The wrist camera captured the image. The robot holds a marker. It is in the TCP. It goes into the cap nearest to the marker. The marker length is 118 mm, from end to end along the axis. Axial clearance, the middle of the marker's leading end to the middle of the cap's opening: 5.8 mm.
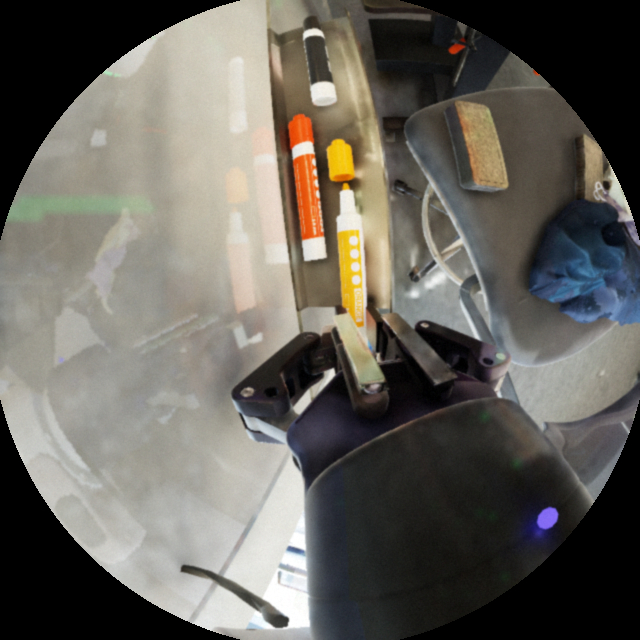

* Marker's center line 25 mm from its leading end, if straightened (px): [349, 217]
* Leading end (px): [345, 183]
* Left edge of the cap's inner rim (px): [332, 178]

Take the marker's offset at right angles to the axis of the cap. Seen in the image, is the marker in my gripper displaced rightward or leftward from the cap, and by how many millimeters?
Rightward, 1.7 mm

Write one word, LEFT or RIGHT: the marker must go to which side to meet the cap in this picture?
LEFT
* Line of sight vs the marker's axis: 69°
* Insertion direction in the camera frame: [-0.10, -0.95, -0.29]

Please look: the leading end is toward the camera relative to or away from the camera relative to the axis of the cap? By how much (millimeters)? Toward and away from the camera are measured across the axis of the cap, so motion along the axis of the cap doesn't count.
Can't tell exactly from this view: somewhere between 10.0 mm toward and 1.0 mm away. I'd look again from closer, or from another side.

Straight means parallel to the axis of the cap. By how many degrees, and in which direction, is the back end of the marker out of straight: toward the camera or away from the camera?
5°, toward the camera

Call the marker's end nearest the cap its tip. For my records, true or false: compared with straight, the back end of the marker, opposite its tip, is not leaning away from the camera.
True
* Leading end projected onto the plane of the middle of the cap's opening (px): [344, 176]
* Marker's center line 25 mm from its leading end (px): [349, 216]
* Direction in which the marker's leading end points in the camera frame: [-0.09, -0.97, -0.21]
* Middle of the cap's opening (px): [342, 177]
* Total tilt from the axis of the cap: 5°
